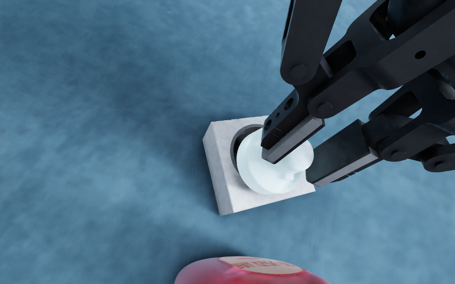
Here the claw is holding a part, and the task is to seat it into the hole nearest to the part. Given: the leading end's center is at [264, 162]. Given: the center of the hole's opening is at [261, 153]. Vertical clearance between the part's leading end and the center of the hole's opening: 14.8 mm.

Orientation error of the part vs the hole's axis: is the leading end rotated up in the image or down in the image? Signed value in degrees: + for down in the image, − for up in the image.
-5.9
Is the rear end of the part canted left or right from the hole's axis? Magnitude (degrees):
right, 7.3°
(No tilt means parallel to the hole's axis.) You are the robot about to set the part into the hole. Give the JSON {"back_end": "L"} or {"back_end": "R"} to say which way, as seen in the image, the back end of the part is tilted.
{"back_end": "R"}
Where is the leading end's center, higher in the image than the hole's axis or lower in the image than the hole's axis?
lower
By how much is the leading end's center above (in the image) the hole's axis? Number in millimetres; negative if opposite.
-11.0
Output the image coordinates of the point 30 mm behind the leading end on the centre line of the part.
[294, 153]
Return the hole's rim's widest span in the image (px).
59 px
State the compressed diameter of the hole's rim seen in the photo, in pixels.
50 px
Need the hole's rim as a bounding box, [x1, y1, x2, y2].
[233, 126, 287, 182]
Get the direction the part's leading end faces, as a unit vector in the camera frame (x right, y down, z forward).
[-0.39, 0.23, 0.89]
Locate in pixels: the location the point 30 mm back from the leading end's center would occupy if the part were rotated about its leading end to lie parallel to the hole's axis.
[287, 147]
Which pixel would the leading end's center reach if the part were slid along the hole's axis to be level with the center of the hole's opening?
[256, 167]
